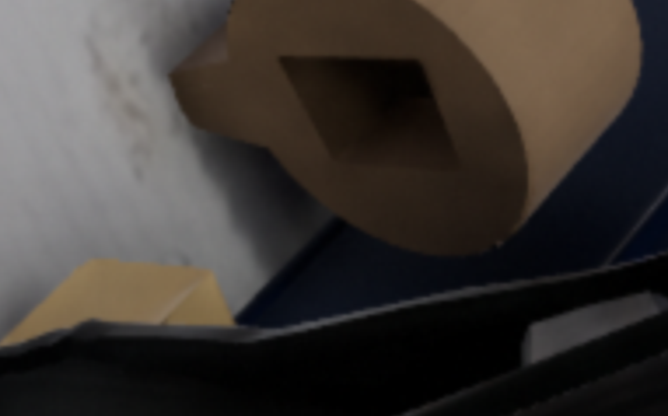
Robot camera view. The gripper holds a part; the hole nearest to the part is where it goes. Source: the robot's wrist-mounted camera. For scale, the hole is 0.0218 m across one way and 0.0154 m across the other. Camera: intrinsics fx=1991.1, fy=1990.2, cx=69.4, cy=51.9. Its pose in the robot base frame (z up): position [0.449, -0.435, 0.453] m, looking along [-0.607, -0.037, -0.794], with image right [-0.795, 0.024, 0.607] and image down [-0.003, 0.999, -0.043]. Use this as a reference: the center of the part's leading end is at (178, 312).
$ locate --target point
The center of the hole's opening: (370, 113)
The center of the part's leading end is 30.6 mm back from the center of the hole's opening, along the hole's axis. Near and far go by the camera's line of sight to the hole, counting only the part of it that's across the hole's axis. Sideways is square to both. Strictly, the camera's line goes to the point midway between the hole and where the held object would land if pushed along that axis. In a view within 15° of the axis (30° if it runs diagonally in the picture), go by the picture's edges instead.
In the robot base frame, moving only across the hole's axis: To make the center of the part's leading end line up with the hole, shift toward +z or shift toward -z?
+z

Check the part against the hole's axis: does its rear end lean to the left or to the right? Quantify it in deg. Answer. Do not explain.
0.5° right

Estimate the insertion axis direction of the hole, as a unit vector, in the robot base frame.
[-0.83, -0.56, 0.00]

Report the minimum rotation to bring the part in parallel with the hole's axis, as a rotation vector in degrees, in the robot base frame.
[-1, 1, 0]

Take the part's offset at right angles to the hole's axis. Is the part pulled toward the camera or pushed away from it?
pushed

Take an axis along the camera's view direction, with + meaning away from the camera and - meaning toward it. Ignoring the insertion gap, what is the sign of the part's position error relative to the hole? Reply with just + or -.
+

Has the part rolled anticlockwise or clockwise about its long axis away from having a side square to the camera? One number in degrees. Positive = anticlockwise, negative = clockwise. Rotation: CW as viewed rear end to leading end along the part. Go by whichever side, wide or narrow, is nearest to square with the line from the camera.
-33.0

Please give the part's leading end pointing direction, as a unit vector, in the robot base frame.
[-0.83, -0.56, -0.02]

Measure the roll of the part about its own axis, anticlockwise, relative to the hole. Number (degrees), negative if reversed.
+1.2
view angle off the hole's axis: 53.4°
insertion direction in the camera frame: [0.64, -0.56, 0.52]
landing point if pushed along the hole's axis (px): (337, 150)
